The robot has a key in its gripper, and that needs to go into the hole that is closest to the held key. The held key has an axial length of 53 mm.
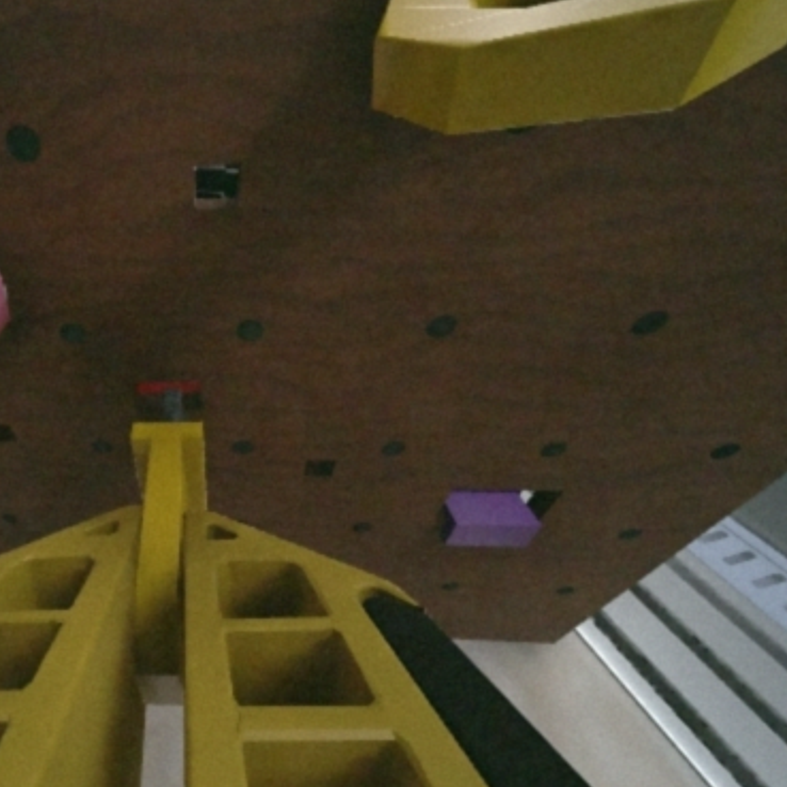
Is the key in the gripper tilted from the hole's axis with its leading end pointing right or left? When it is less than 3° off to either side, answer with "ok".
ok
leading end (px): (174, 411)
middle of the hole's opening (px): (166, 395)
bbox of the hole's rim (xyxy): [128, 382, 202, 408]
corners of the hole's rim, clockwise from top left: (128, 383), (201, 382), (202, 408), (133, 408)
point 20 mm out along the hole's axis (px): (159, 462)
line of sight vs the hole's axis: 45°
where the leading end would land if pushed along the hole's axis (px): (175, 399)
